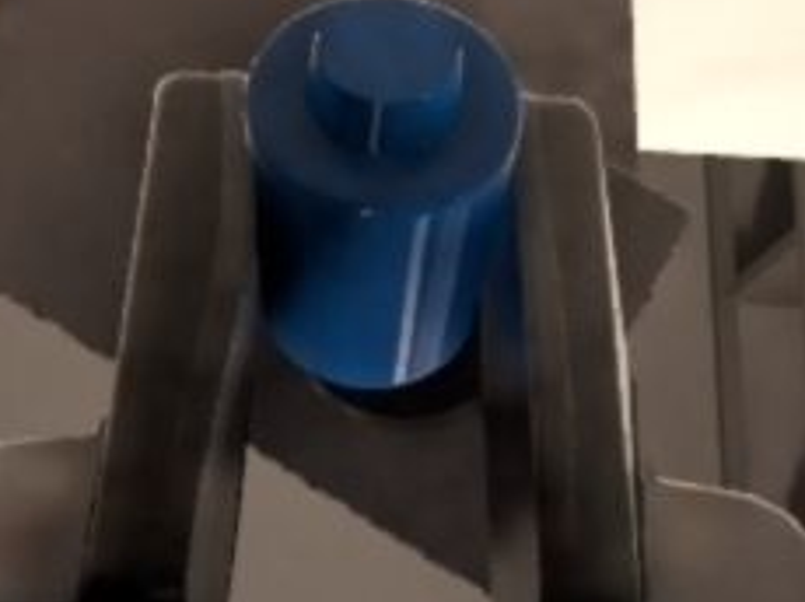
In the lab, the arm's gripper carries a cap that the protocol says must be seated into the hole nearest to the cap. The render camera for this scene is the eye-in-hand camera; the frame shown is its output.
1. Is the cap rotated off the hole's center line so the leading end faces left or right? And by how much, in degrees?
1 degree left
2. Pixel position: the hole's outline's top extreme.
[412, 147]
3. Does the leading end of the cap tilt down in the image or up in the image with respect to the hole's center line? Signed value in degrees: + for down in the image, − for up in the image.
+33
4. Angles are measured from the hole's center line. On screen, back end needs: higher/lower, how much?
Lower, 33°
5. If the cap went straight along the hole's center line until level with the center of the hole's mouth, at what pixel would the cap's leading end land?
[364, 294]
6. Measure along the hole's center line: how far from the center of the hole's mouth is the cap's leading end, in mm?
Unclear when looking along the axis: roughly 3 to 20 mm. A side view would settle it.
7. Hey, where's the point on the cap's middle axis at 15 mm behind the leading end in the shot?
[377, 173]
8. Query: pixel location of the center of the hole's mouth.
[413, 287]
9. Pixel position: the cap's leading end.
[368, 294]
